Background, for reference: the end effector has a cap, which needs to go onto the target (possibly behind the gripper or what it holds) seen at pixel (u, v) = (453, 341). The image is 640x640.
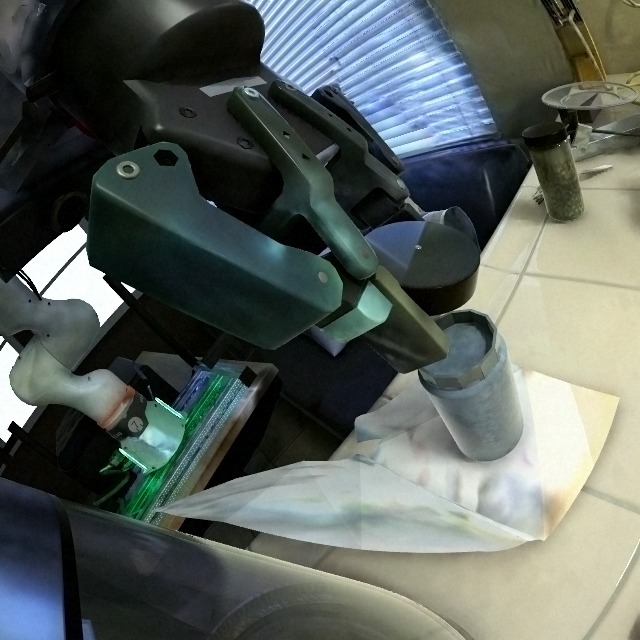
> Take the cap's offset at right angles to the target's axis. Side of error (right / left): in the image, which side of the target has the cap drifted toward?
Left
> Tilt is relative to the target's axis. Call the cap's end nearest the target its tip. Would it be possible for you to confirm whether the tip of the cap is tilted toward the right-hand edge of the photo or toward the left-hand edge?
It is tilted toward the left-hand edge.
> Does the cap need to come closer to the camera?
Yes.
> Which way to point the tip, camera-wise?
Toward the camera.
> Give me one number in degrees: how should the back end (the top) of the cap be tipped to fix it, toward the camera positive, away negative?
-7°
